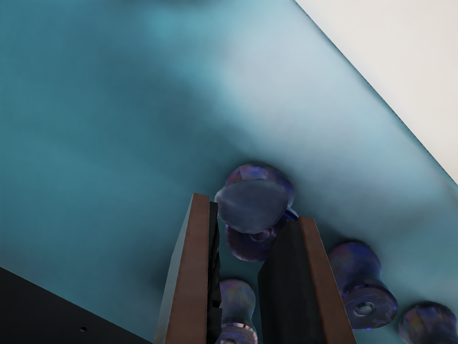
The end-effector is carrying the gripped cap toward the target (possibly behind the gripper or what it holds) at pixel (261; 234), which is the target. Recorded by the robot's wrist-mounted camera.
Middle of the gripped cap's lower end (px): [251, 204]
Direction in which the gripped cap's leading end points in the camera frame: [-0.03, -0.63, 0.78]
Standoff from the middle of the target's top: 2 mm
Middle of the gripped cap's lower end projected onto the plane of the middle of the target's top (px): [250, 200]
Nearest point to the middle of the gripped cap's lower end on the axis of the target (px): [262, 239]

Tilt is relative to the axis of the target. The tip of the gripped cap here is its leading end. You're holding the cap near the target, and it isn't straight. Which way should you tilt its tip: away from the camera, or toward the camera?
away

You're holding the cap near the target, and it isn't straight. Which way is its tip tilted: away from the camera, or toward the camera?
toward

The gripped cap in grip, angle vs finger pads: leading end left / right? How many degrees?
Can't tell exactly from this view: probably between 18° left and 12° right. I'd look again from closer, or from another side.

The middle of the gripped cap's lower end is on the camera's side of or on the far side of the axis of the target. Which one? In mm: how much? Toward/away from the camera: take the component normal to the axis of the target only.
Camera's side, 13 mm

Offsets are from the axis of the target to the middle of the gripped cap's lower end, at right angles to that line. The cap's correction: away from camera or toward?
Away from the camera.

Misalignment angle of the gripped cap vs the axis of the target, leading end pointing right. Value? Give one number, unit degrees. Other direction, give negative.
0

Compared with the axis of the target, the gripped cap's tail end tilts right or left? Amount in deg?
0°

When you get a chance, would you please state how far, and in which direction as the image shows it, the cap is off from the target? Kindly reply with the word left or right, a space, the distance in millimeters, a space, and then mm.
left 2 mm
